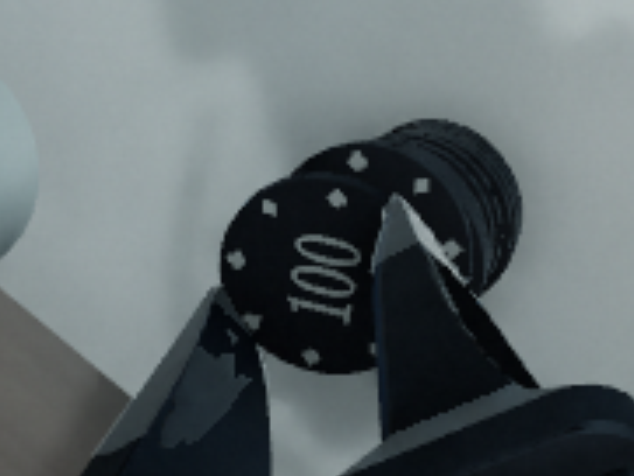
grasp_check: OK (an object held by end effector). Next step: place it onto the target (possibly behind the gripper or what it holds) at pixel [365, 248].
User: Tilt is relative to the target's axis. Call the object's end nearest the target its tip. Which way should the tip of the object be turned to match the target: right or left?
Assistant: Right
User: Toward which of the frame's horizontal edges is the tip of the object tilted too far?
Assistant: Toward the top edge
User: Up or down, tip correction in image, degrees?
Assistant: Down 10°
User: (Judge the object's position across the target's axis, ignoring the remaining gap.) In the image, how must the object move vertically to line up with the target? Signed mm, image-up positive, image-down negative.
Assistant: +3.5 mm
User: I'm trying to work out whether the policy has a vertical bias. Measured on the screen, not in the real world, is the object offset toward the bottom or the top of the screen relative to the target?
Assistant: Bottom
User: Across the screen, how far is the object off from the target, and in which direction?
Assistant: 5.5 mm to the left
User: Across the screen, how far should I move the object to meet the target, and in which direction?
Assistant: 5.5 mm to the right
